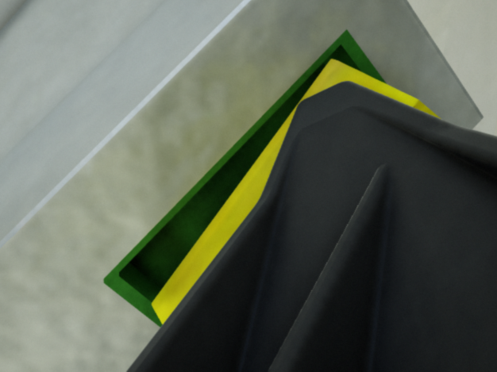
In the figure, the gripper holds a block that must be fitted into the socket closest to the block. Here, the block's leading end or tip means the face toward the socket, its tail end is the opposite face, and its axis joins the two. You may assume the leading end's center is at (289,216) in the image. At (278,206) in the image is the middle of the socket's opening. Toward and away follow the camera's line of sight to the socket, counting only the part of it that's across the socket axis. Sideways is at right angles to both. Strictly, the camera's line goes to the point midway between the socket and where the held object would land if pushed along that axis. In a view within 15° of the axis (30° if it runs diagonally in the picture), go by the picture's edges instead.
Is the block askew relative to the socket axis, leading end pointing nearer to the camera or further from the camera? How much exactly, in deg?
Further, 1°
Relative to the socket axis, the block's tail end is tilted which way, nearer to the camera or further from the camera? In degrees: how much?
Nearer, 1°
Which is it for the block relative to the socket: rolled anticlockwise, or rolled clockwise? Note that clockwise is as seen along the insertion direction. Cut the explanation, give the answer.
Anticlockwise
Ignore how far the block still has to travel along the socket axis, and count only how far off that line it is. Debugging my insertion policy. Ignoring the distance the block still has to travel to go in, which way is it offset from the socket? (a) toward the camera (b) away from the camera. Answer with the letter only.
b
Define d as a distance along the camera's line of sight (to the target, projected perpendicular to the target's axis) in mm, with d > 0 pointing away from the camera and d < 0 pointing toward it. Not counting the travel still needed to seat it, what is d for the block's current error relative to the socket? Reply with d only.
2
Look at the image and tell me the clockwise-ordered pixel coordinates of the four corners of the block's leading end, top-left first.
(329,58), (418,138), (253,362), (147,303)
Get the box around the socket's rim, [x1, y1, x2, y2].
[115, 44, 419, 357]
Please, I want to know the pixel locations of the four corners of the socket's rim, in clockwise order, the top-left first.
(340,44), (419,149), (220,357), (115,273)
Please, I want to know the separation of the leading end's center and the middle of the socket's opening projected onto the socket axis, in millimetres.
3 mm
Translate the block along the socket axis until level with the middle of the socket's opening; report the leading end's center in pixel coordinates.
(284,212)
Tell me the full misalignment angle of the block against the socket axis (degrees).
2°
